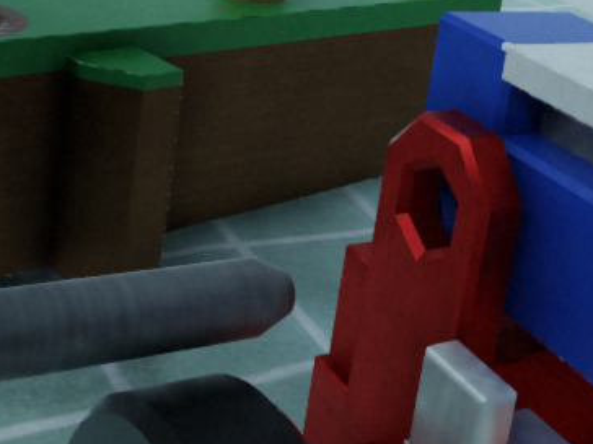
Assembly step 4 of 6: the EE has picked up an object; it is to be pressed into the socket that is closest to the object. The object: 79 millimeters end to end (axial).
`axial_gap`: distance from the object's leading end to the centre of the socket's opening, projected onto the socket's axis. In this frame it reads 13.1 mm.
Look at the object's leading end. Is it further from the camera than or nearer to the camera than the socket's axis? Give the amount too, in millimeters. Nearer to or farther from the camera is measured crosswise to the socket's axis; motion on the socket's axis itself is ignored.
Further, 7.9 mm
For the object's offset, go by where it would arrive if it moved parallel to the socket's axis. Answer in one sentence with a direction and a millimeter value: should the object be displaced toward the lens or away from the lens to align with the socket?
It should be displaced 7.9 mm toward the lens.
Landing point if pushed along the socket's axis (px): (393, 274)
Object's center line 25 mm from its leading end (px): (38, 329)
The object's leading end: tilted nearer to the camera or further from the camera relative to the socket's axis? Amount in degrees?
Further, 1°
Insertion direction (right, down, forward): [0.80, 0.00, 0.61]
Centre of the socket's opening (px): (425, 209)
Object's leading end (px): (286, 292)
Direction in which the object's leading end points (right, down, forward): [0.78, 0.01, 0.62]
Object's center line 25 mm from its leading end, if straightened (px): (37, 331)
